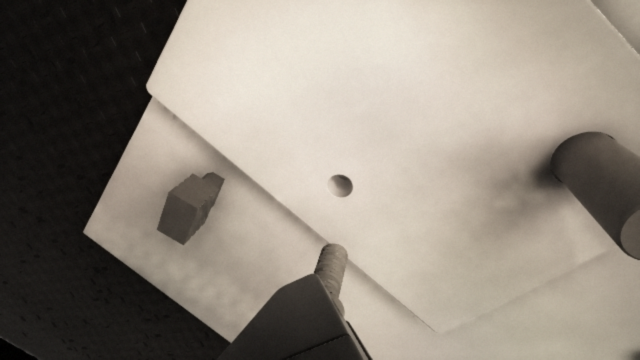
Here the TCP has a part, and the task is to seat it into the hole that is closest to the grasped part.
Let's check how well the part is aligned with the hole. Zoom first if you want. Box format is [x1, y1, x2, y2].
[260, 150, 440, 330]
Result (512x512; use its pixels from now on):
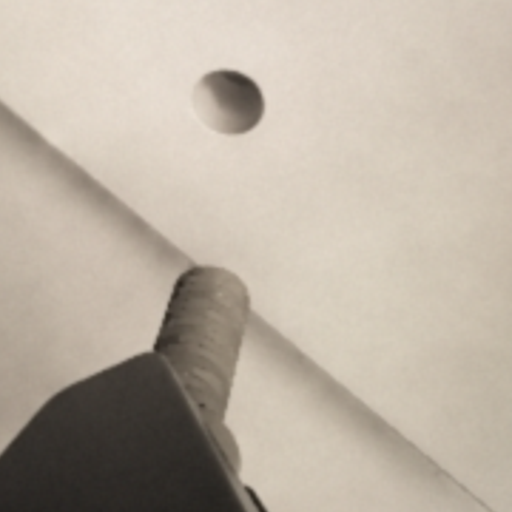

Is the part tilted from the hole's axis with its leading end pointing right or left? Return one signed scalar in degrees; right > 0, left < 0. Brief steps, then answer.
Leading end at x=211, y=296
10 mm back along its center line: x=192, y=363
If it were straight, that would be at x=191, y=362
The difference has a component of 1.4 px right
At about 10.44 px/mm, that's 1.4 / 10.44 = 0.1 mm
Its rear end leans asin(0.1 / 10) = 1° that way, so its leading end points left
Answer: -1

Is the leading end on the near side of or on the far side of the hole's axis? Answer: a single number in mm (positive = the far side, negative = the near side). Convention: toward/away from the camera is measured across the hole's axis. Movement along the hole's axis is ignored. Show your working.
Leading end at x=211, y=296, hole at x=227, y=103
Gap along the axis ≈ 25.2 mm
Pushed straight in, it lands at x=250, y=171
Its miss has a component of 56.8 px to the far side
Scale that way ≈ 6.76 px/mm
Offset = 56.8 / 6.76 = 8.4 mm
Answer: 8.4

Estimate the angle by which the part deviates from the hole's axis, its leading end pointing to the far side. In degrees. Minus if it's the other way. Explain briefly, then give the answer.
If it were straight, the part would be seen about 41° from end-on
It's seen about 41° from end-on
Its rear end leans 41 - 41 = 0°
Answer: 0

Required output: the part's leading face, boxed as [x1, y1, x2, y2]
[173, 265, 250, 327]

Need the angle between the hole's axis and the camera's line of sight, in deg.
30
